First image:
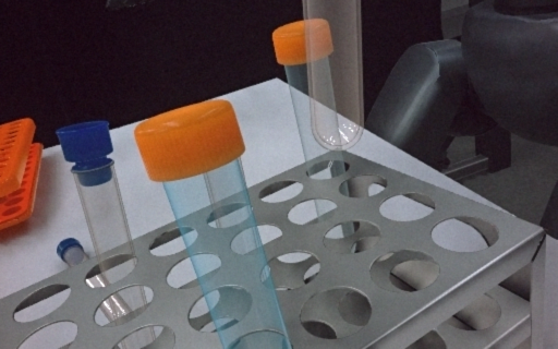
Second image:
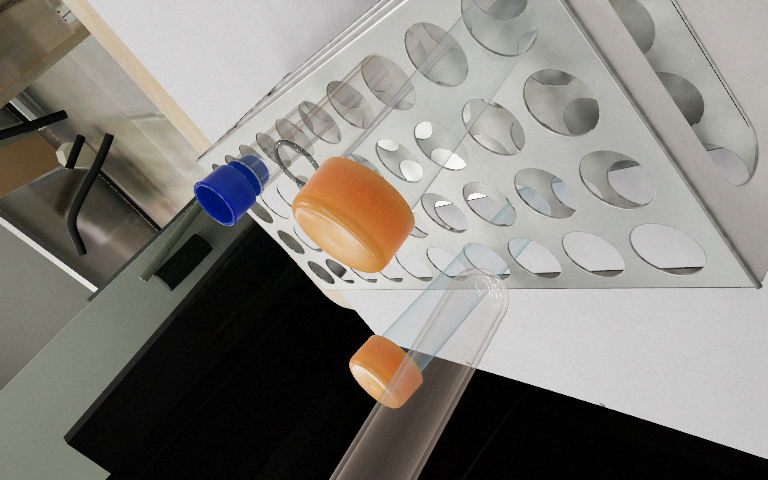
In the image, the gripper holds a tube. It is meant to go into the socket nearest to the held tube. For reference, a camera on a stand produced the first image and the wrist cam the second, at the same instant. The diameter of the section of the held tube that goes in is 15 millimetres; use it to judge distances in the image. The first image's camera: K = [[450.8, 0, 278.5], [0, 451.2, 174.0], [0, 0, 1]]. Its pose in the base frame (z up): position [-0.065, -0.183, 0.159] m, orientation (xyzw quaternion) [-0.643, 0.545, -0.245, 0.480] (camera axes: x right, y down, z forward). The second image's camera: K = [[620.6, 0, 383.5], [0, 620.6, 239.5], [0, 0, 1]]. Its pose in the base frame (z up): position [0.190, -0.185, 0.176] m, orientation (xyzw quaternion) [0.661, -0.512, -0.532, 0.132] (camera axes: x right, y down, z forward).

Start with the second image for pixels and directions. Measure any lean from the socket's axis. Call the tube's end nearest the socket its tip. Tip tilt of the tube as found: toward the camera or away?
As found, the tip is tilted 8° away from the camera.

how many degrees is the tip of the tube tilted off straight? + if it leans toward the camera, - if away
-8°

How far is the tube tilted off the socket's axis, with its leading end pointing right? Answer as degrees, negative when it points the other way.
-3

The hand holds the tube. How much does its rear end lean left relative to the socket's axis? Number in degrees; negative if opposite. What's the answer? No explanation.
-3
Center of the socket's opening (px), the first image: (351, 236)
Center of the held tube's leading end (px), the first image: (338, 150)
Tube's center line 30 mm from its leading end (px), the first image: (333, 43)
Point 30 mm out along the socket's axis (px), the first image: (337, 150)
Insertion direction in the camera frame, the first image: [0.21, 0.88, 0.42]
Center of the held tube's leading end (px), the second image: (490, 276)
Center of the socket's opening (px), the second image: (544, 194)
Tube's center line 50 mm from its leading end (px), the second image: (389, 451)
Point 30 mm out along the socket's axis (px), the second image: (488, 277)
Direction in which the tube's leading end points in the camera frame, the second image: [0.50, -0.69, 0.52]
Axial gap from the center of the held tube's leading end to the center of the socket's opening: 29.9 mm
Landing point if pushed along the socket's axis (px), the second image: (546, 193)
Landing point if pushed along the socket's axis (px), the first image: (352, 235)

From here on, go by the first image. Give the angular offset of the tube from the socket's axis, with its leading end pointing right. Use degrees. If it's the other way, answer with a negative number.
-6
